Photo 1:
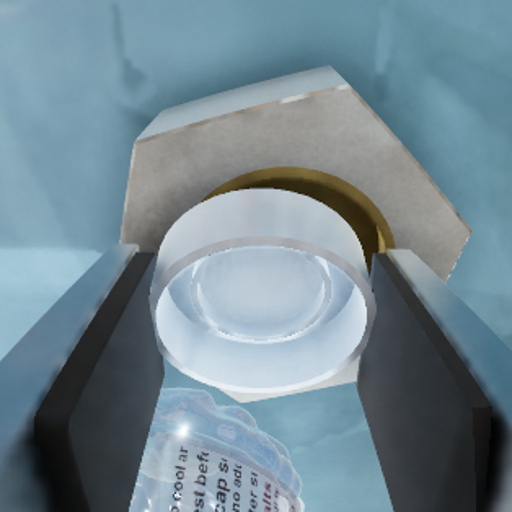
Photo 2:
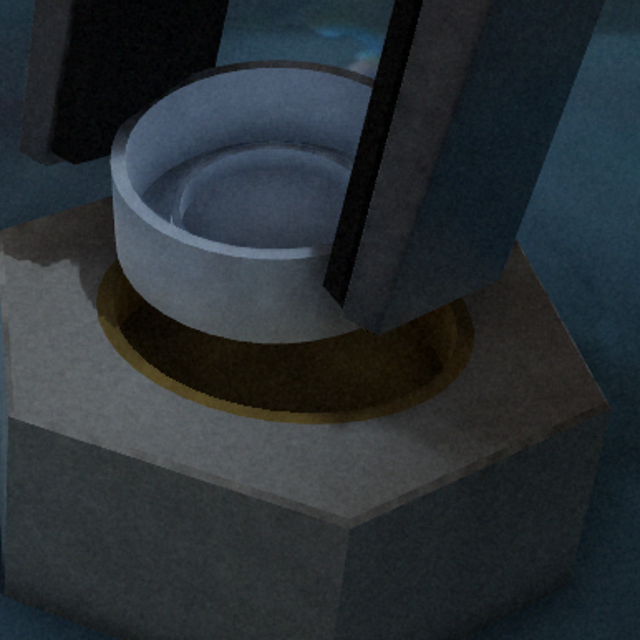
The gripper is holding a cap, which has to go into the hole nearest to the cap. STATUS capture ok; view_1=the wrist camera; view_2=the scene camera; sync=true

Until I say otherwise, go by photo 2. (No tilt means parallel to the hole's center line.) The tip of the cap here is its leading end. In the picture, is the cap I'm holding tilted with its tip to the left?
No

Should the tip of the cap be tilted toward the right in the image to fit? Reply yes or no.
no

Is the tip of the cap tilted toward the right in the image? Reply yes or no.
yes

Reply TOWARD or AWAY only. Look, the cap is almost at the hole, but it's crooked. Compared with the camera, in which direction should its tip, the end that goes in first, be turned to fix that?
TOWARD

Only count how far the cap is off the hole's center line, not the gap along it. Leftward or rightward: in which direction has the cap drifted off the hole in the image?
Leftward

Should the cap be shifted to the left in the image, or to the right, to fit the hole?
It should be shifted to the right.

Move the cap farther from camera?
No

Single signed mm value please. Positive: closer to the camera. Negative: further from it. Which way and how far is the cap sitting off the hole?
-5
